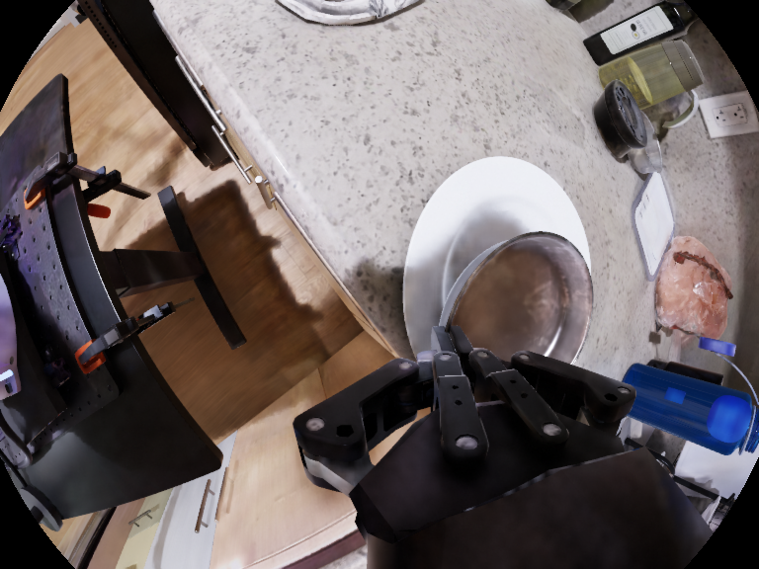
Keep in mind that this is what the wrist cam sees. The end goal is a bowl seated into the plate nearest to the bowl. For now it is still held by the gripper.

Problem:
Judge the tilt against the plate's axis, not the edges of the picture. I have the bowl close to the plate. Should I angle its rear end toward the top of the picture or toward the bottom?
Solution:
Top

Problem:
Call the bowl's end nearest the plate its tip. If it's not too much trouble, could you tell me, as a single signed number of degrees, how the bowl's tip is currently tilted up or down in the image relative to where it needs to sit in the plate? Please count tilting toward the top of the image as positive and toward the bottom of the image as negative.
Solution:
+10°

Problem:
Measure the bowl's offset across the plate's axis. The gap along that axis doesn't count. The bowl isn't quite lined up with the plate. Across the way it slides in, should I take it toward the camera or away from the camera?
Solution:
away

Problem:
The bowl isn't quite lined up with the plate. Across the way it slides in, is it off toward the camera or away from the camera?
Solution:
toward

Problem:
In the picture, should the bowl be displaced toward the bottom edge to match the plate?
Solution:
No

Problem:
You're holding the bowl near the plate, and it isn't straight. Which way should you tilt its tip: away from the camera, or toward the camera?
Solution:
toward

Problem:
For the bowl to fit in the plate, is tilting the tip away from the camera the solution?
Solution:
No
